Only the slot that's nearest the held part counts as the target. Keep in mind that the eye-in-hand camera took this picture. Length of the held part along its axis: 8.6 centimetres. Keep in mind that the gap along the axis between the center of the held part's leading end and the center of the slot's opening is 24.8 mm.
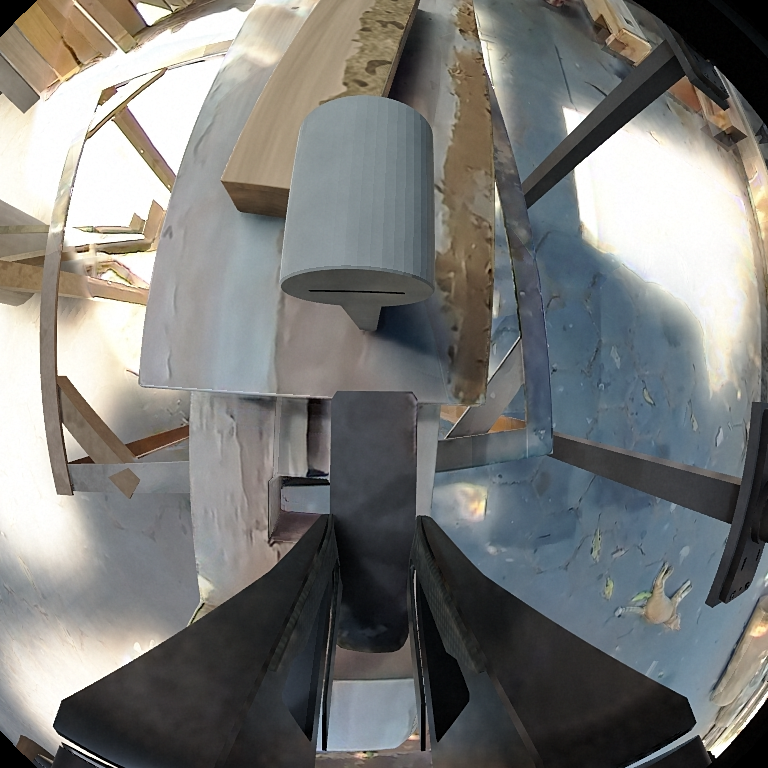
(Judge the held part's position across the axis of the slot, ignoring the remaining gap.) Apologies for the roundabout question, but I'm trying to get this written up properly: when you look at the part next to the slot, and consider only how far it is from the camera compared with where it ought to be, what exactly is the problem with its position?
It's too far from the camera

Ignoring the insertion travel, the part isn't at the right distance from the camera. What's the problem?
It's too far from the camera.

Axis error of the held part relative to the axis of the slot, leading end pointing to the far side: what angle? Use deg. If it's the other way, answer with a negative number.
0.2

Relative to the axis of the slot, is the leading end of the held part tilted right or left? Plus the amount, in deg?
Left, 0.8 degrees

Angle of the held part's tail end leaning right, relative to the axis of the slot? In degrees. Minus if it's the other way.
0.8
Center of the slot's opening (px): (356, 291)
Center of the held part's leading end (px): (374, 390)
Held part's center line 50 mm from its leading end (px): (372, 565)
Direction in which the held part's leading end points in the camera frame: [0.02, -1.00, -0.01]
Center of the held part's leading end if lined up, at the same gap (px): (352, 390)
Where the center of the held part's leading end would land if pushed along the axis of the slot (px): (378, 296)
